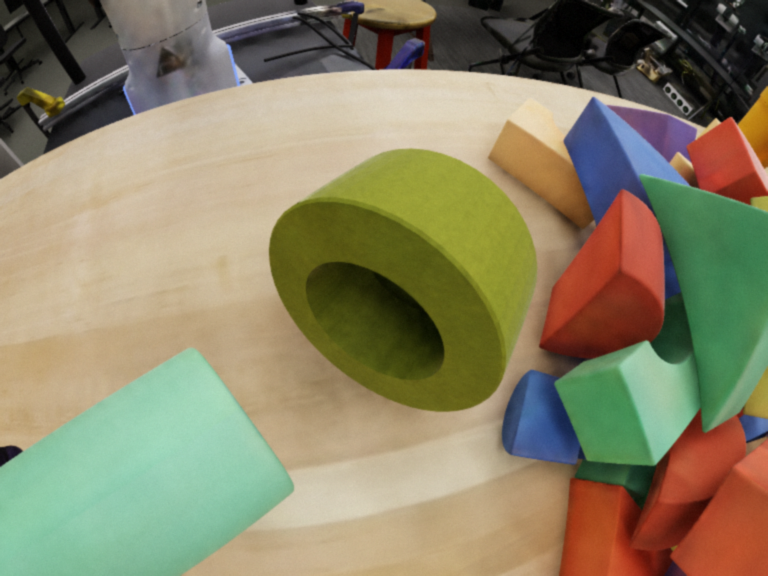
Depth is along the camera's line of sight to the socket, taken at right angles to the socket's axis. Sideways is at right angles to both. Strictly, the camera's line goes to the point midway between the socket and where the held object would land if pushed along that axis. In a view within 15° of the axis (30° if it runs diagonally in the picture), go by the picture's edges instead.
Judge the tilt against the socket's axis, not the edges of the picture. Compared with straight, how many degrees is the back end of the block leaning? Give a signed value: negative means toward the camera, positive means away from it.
-2°
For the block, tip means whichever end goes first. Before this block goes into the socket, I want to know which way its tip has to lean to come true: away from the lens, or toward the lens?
Toward the lens
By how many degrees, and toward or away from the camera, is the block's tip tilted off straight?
2 degrees, away from the camera.
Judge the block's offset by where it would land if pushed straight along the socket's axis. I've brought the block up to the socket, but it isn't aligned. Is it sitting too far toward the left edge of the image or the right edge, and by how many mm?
The left edge, 8.2 mm
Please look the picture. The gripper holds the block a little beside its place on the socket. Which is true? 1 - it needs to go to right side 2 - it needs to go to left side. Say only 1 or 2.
1
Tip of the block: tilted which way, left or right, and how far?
12° to the right
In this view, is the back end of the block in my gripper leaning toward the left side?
Yes
